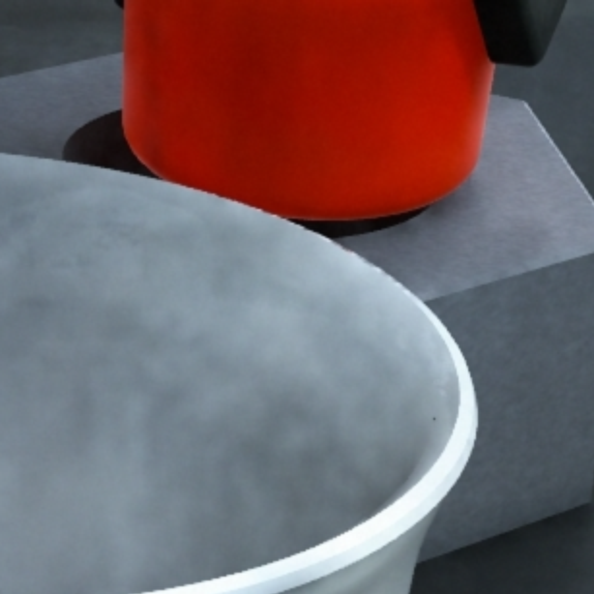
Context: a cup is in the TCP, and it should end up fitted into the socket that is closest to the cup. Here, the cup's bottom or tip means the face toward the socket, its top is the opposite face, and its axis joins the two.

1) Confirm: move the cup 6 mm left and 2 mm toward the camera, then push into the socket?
No. Swing the cup's top 3 degrees away from the camera, pivoting on its bottom. Then make that move, and push it straight in.
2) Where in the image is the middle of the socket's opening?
[253, 165]
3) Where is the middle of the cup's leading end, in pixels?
[299, 150]
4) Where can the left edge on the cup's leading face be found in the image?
[125, 135]
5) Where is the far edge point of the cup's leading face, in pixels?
[304, 83]
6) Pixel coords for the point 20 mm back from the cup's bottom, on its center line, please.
[312, 19]
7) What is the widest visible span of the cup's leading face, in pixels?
349 px
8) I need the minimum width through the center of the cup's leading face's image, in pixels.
142 px
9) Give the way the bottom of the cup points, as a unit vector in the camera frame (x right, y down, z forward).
[-0.09, 0.88, 0.46]
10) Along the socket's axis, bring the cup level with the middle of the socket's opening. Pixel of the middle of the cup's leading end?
[298, 163]
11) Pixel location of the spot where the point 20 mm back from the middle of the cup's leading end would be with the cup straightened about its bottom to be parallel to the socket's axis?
[310, 17]
